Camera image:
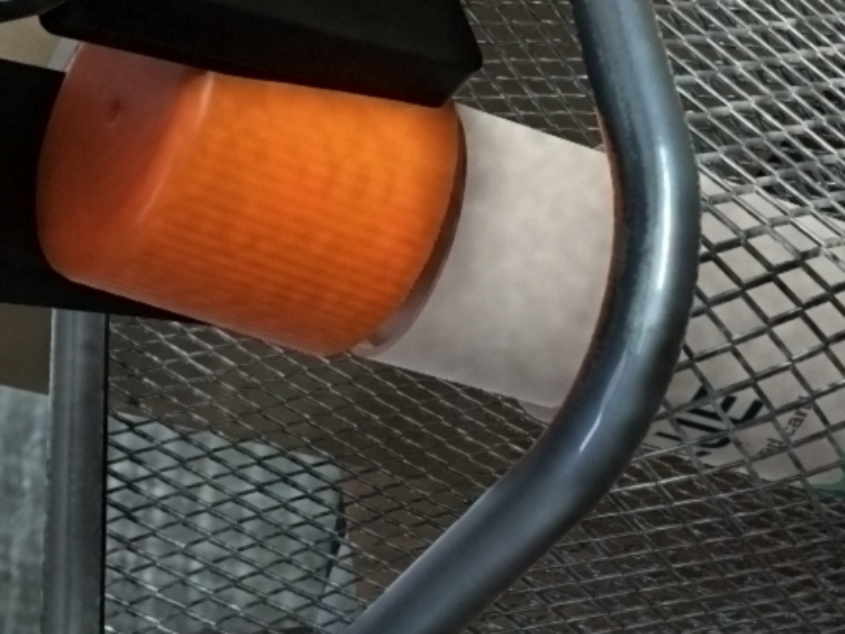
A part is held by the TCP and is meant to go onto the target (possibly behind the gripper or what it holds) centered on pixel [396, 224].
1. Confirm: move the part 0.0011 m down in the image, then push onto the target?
No. Tilt the part's tail end 3° down in the image and 7° away from the camera, pivoting on its leading end. Then make that move, and guide it straight on.

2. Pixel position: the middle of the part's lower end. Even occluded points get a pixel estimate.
(362, 202)

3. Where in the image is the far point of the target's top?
(346, 209)

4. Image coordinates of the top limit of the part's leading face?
(415, 53)

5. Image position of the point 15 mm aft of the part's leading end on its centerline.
(213, 148)

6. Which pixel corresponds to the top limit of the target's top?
(436, 95)

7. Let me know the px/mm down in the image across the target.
11.3

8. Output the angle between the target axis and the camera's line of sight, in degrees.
66

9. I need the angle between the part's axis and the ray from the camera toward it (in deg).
60

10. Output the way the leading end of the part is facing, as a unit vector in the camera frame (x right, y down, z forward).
[0.74, 0.33, 0.58]

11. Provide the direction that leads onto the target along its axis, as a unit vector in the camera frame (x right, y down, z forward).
[0.82, 0.29, 0.49]

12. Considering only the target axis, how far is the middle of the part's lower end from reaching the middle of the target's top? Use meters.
0.0038 m

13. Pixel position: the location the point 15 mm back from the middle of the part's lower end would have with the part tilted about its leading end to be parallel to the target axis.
(203, 154)

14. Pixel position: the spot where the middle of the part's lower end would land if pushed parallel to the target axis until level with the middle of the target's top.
(400, 213)
